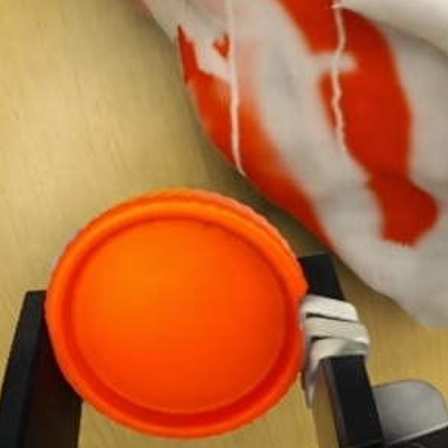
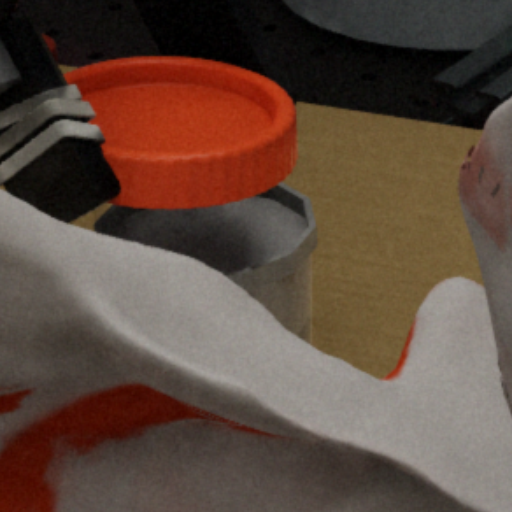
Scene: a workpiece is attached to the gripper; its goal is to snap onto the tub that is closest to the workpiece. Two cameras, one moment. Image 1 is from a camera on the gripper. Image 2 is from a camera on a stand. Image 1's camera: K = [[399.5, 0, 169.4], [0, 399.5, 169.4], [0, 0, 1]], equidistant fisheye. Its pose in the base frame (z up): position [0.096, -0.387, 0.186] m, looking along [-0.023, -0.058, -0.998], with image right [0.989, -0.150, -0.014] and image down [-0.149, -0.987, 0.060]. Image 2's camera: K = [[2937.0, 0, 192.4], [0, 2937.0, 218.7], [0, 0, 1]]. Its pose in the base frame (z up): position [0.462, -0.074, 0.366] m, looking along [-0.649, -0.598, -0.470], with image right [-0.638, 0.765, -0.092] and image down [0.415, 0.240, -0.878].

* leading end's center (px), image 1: (179, 314)
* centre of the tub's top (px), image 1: (129, 298)
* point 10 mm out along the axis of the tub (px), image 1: (124, 314)
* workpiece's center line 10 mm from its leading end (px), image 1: (173, 334)
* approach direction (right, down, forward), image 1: [0.01, -0.06, 1.00]
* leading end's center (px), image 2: (164, 153)
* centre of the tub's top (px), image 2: (203, 224)
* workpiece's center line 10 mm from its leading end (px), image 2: (164, 105)
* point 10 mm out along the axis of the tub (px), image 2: (199, 180)
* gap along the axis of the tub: 23.4 mm
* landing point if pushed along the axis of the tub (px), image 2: (175, 258)
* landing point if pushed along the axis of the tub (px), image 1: (178, 277)
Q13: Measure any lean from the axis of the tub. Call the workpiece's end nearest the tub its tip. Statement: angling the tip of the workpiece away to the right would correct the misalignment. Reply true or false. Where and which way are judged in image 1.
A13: false
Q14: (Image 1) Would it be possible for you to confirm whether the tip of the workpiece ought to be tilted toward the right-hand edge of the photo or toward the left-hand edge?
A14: It ought to be tilted toward the left-hand edge.
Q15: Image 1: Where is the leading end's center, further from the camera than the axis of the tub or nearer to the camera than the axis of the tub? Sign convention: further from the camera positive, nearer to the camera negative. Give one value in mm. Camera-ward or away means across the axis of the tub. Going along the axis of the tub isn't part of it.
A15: -8.0
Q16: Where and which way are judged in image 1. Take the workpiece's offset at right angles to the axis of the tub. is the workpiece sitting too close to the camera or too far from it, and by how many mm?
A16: too close to the camera, 8.0 mm
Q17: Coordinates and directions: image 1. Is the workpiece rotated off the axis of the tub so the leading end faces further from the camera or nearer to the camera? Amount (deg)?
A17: 1° further
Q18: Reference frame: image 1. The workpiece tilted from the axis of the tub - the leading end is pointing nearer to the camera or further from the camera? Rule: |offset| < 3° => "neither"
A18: neither
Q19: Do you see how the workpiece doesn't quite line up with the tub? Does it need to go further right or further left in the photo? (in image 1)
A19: It needs to go further left.
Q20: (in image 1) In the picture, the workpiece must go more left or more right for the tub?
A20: More left
